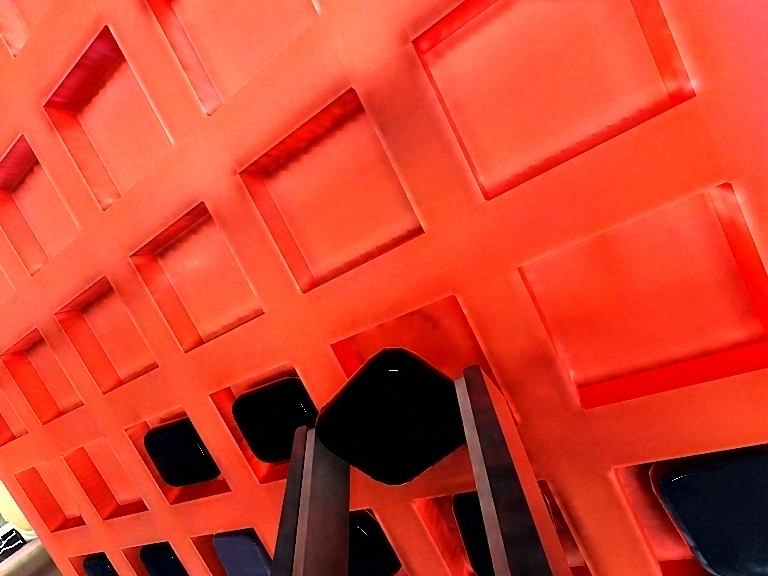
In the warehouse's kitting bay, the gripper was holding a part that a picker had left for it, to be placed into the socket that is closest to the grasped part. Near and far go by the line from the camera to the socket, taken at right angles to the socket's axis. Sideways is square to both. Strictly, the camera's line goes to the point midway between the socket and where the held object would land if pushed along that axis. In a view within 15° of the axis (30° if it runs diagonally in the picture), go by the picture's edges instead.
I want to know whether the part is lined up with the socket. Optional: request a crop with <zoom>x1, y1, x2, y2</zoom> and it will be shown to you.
<zoom>270, 170, 640, 540</zoom>
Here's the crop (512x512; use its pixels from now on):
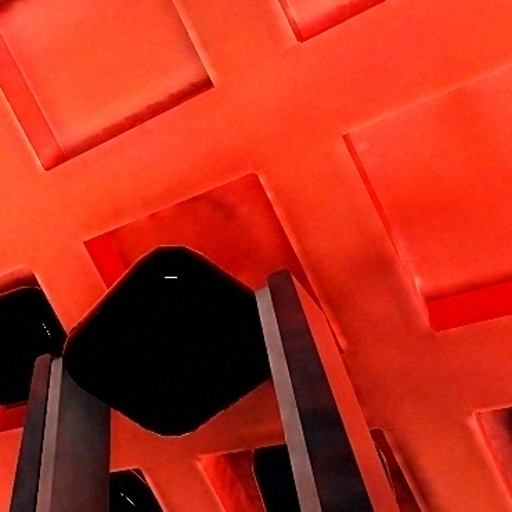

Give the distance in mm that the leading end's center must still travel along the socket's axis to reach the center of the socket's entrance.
21 mm

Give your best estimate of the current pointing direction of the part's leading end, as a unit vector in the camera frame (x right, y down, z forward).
[0.16, -0.44, 0.88]

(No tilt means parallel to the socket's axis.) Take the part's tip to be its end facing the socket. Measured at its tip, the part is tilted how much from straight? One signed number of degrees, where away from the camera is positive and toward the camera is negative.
-7°

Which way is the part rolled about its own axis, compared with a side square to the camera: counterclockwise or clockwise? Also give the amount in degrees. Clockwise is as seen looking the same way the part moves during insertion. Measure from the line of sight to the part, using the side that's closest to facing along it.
Clockwise, 29 degrees

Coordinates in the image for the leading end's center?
(174,329)

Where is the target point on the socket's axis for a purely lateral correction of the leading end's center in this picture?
(181,342)

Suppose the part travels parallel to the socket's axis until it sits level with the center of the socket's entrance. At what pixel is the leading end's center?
(198,283)

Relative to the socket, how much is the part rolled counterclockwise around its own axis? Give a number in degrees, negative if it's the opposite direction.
23

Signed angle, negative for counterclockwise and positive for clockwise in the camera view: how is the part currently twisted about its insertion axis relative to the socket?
-23°

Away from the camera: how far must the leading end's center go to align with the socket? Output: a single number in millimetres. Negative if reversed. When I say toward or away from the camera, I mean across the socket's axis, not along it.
2

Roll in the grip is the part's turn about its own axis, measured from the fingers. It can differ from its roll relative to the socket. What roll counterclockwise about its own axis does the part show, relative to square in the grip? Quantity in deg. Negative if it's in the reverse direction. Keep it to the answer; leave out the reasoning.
23

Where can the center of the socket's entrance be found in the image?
(205,293)

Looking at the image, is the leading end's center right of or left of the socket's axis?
Left

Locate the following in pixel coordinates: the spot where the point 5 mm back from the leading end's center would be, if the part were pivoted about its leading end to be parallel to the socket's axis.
(167,343)

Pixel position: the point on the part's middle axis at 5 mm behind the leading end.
(171,348)

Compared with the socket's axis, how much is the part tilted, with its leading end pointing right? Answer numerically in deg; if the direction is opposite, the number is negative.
-12

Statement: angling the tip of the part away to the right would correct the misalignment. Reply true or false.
true

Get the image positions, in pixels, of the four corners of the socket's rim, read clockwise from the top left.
(81,241), (255,170), (345,353), (163,395)
